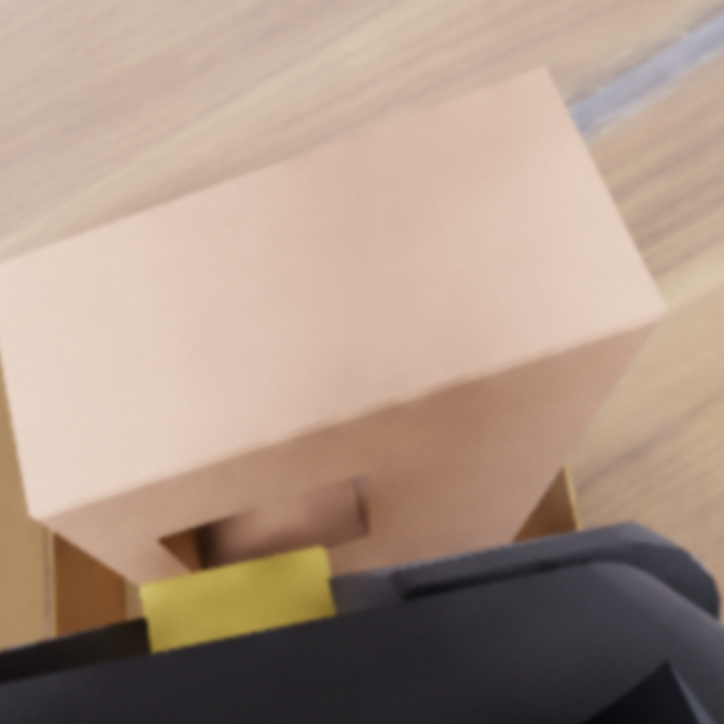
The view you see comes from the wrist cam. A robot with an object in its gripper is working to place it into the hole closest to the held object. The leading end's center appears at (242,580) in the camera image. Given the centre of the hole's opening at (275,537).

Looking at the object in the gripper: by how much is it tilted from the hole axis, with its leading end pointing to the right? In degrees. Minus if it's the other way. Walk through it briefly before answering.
Leading end at (242,580)
10 mm back along its center line: (253,636)
If it were straight, that would be at (257,635)
The difference has a component of 4.3 px to the left
At about 5.88 px/mm, that's 4.3 / 5.88 = 0.7 mm
Its rear end leans asin(0.7 / 10) = 4° that way, so its leading end points to the right
So: 4
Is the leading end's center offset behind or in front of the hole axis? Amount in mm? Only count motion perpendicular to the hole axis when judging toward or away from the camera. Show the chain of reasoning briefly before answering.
Leading end at (242,580), hole at (275,537)
Gap along the axis ≈ 4.5 mm
Pushed straight in, it lands at (235,556)
Its miss has a component of 7.6 px away from the viewer
Scale that way ≈ 1.75 px/mm
Offset = 7.6 / 1.75 = 4.3 mm
So: Behind, 4.3 mm
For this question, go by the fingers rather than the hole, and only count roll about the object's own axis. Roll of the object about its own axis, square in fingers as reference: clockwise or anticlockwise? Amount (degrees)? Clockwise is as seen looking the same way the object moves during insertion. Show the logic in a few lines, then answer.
Across its leading end, its midline runs from (160,597) to (325,562)
Square in the fingers, that would run from (160,597) to (325,562)
So it's rolled about 0°
So: 0 degrees
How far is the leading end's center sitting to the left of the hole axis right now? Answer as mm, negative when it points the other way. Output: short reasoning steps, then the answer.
Leading end at (242,580), hole at (275,537)
Gap along the axis ≈ 4.5 mm
Pushed straight in, it lands at (235,556)
Its miss has a component of 43.0 px to the left
Scale that way ≈ 5.81 px/mm
Offset = 43.0 / 5.81 = 7.4 mm
So: 7.4
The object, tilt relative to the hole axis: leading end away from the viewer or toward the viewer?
Toward
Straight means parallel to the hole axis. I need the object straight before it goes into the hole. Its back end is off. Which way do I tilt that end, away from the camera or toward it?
Toward the camera.
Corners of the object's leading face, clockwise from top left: (137,583), (324,543), (326,577), (178,608)
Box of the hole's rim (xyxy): [155, 472, 370, 585]
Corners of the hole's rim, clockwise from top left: (155,539), (367,472), (370,535), (206,585)
